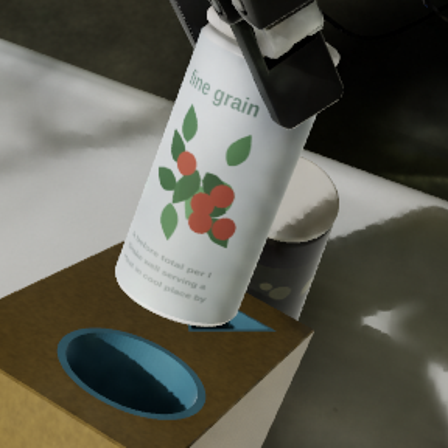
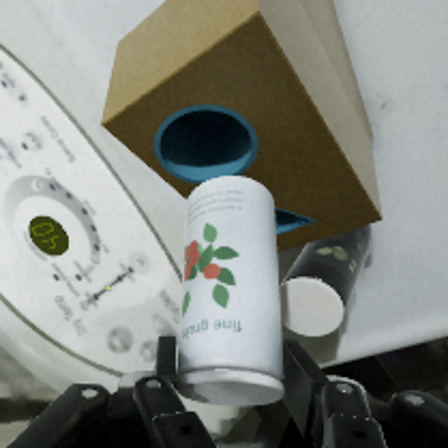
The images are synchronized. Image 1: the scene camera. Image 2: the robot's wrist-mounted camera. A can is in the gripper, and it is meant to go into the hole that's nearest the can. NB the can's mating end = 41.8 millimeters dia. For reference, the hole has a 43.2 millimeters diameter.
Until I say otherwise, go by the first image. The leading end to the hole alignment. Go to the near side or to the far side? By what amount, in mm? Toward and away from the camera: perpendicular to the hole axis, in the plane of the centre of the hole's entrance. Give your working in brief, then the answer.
The first image: leading end at [173, 294], hole at [132, 371]
The second image: leading end at [229, 204], hole at [205, 149]
Let g be the gap along the axis, d the offset away from the first image's camera, and s the offset to the right in the first image
s ≈ 3.1 mm
In the first image it looks 27.4 mm out along the axis: 0.88 g + 0.47 d = 27.4
In the second image it looks 13.3 mm across the axis (right is positive): 0.82 d - 0.57 s = 13.3
Solving: g = 21.3 mm, d = 18.4 mm
Answer: Near side, 18.4 mm

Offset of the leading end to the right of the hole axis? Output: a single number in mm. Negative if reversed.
3.1

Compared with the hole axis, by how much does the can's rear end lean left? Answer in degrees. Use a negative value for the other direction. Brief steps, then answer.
Leading end at [173, 294]
50 mm back along its center line: [229, 155]
If it were straight, that would be at [230, 156]
The difference has a component of 1.0 px left
At about 3.26 px/mm, that's 1.0 / 3.26 = 0.3 mm
Its rear end leans asin(0.3 / 50) = 0° that way
Answer: 0
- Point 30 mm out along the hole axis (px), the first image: [165, 289]
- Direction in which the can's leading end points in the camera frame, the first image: [-0.34, 0.89, 0.30]
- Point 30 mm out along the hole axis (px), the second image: [202, 200]
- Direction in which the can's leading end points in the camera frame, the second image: [0.08, -0.91, 0.41]
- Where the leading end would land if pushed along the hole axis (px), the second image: [230, 170]
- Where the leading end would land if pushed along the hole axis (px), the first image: [151, 350]

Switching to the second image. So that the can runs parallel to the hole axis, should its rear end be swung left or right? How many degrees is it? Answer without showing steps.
0°

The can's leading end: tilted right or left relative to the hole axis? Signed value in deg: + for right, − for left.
0
